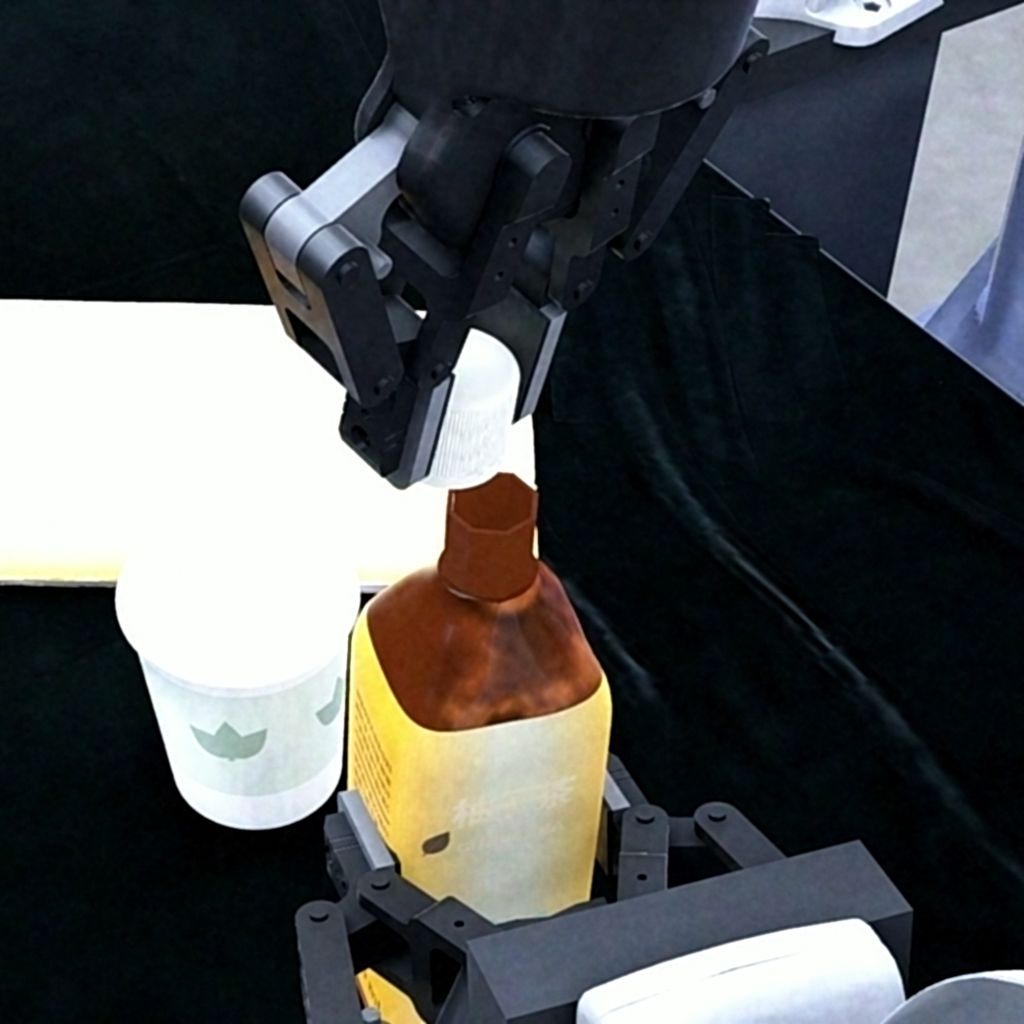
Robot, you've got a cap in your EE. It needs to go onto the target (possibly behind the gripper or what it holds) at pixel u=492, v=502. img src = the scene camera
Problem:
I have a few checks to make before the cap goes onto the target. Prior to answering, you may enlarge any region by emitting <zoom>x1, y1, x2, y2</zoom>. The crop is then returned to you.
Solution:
<zoom>240, 350, 550, 660</zoom>
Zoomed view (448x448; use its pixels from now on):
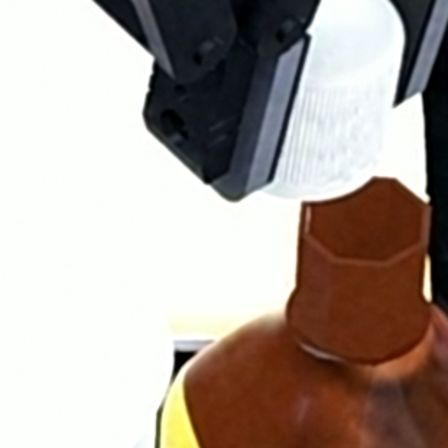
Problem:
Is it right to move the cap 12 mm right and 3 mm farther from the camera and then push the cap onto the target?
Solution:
No. Tilt the cap's back end 5° left, pivoting on its lower end. Then make that move, and slide it straight on.
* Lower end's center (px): [294, 138]
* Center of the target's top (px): [364, 219]
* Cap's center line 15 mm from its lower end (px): [305, 70]
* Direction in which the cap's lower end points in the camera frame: [-0.14, 0.70, 0.70]
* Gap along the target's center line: 20 mm
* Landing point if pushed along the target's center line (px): [290, 227]
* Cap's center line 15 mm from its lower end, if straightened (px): [298, 69]
